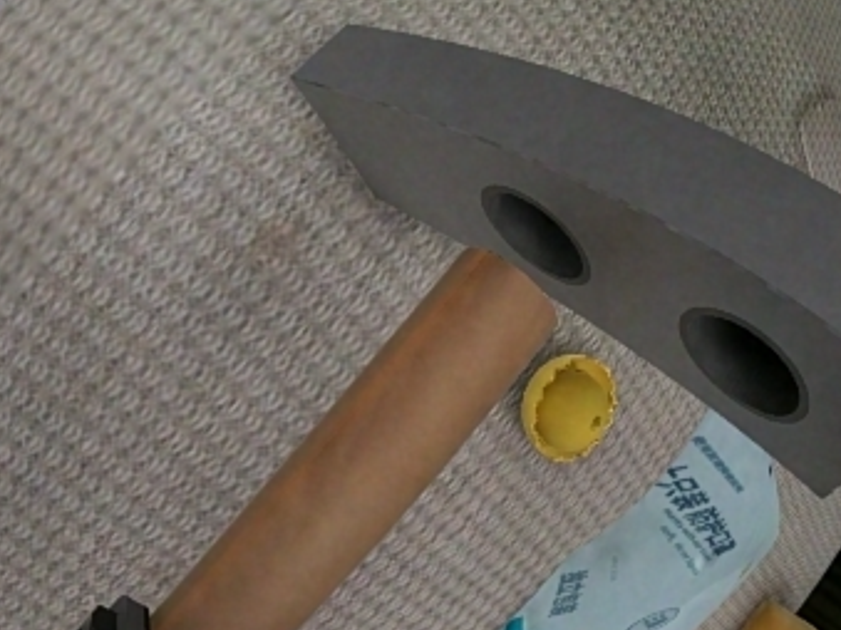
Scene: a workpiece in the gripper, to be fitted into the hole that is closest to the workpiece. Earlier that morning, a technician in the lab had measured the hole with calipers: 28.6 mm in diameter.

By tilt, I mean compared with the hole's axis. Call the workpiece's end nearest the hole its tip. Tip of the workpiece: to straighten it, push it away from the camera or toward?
Toward
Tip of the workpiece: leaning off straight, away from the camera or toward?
Away
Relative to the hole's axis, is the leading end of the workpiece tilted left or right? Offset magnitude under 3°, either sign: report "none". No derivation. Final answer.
none
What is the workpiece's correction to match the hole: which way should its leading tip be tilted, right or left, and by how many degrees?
Right, 1.8 degrees
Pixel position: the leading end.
(509, 288)
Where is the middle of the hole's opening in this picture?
(534, 236)
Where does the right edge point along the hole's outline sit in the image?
(579, 277)
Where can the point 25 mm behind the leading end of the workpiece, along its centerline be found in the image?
(443, 371)
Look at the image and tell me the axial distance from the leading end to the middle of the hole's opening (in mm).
14.9
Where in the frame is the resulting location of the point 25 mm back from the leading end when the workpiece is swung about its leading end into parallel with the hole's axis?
(440, 369)
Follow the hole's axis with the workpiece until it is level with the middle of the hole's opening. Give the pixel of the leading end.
(547, 244)
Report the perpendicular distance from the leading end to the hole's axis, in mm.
3.9
